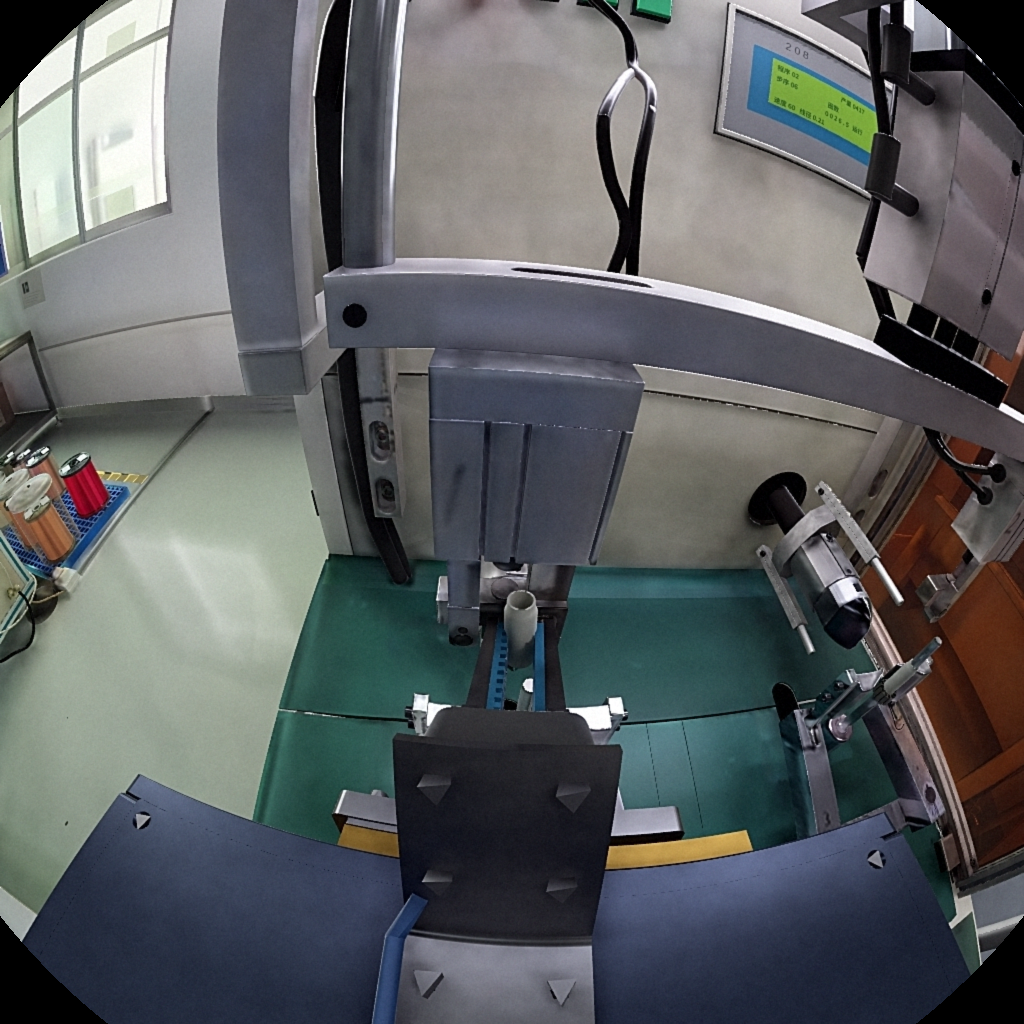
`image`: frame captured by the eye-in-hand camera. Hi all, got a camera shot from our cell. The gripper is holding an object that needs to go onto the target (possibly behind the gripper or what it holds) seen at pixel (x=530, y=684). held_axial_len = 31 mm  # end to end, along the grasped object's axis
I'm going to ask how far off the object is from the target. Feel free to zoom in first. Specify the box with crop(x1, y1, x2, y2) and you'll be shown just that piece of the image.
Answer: crop(460, 590, 590, 720)
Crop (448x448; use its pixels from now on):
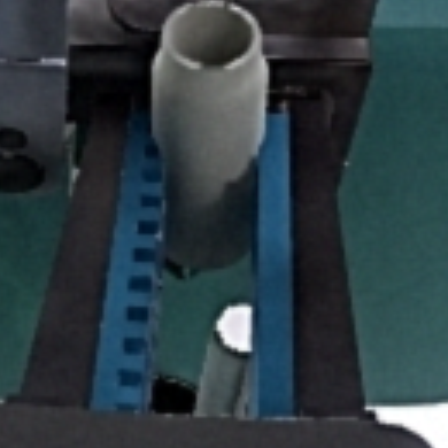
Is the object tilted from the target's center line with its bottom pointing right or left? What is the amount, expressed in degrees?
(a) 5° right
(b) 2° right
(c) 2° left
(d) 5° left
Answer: a
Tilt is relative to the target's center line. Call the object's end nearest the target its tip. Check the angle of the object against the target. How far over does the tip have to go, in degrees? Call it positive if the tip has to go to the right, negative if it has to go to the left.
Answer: -5°
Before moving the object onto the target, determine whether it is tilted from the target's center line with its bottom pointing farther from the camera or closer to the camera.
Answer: Closer
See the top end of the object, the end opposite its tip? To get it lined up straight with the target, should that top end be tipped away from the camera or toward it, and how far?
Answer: Toward the camera, 5 degrees.
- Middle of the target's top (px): (244, 326)
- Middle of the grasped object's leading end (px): (204, 232)
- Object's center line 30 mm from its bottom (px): (211, 38)
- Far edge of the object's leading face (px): (214, 193)
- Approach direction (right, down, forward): [-0.08, 0.76, 0.65]
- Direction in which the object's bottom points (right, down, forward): [-0.01, 0.83, 0.56]
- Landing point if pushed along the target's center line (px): (188, 320)
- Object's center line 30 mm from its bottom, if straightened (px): (234, 64)
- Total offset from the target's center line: 6.6 mm
